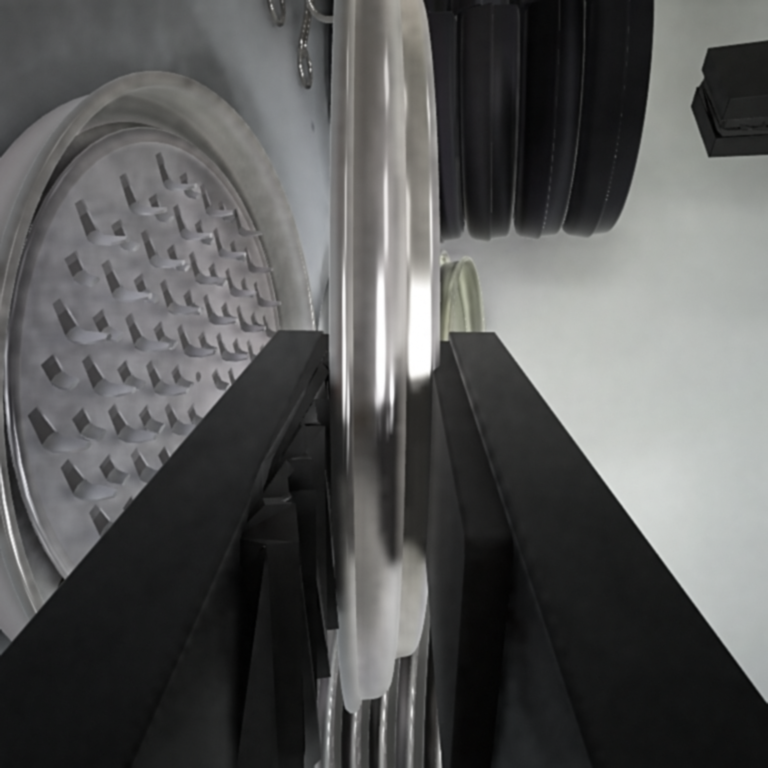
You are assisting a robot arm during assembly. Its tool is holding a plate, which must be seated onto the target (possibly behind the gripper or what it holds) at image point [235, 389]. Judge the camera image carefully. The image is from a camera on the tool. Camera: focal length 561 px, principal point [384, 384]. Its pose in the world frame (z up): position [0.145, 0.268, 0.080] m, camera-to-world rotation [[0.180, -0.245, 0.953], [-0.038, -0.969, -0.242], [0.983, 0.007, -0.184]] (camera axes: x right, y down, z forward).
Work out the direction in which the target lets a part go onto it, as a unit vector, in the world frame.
[0.00, 0.00, -1.00]
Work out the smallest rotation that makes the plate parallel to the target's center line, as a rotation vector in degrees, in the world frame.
[-3, -12, 0]
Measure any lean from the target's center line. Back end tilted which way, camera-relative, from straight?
Away from the camera.
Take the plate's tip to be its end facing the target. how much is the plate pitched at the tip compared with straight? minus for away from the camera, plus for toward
+12°
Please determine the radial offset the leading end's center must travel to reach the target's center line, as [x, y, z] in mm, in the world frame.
[4.8, -14.0, 0.0]
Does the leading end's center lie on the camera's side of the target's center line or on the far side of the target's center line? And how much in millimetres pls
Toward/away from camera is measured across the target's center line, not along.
camera's side, 8 mm
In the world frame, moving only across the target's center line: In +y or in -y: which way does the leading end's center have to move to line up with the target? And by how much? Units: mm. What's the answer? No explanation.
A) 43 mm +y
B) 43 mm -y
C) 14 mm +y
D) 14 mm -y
D
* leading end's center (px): [352, 337]
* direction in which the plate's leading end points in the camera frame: [-1.00, 0.00, -0.02]
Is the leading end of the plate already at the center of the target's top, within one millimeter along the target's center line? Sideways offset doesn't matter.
no
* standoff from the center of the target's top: 33 mm
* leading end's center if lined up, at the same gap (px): [360, 390]
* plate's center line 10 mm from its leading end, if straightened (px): [394, 337]
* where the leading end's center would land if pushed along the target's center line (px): [221, 338]
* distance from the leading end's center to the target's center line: 15 mm
